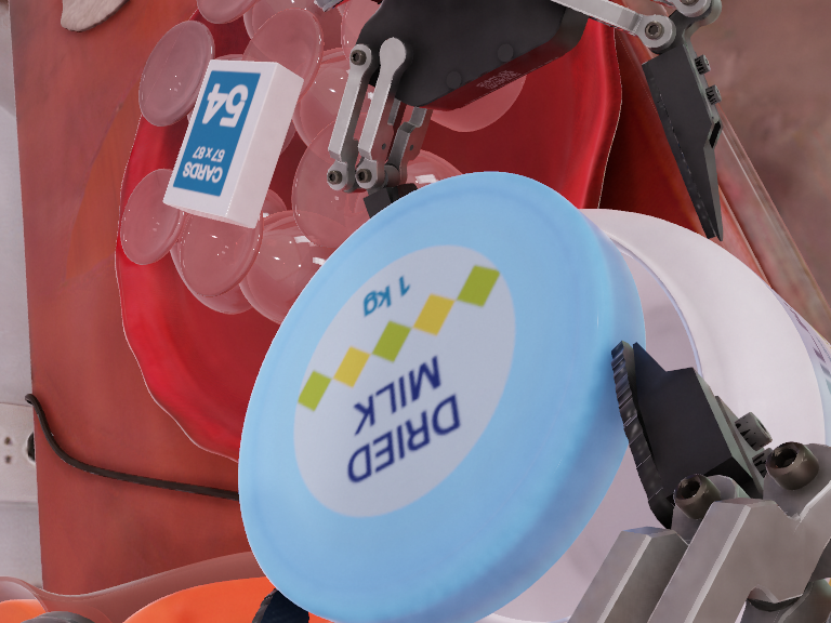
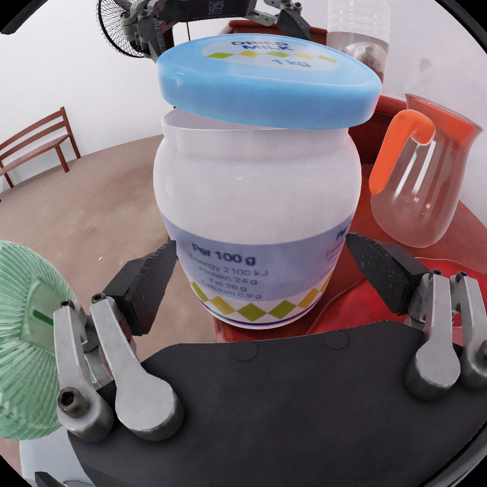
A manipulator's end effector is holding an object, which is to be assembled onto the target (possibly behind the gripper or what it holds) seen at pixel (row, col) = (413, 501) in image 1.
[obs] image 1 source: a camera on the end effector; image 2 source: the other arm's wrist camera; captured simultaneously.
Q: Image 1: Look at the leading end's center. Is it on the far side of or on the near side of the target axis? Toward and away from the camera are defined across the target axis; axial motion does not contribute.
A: Far side
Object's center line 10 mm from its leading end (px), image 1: (410, 382)
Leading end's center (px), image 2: (269, 75)
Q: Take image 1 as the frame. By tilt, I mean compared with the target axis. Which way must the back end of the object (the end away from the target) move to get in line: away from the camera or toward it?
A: Toward it
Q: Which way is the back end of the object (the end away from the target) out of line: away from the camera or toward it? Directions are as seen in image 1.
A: Away from the camera
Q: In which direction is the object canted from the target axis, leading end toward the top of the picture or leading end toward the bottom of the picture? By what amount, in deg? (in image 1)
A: 13° down
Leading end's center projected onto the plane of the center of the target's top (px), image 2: (269, 104)
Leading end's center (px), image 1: (435, 397)
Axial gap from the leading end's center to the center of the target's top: 18.2 mm
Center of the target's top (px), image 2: (254, 104)
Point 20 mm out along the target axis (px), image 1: (460, 403)
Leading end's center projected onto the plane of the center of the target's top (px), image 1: (473, 407)
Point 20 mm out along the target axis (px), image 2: (253, 72)
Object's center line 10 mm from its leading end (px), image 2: (270, 59)
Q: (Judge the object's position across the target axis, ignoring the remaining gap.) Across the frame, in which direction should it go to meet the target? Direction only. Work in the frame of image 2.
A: left
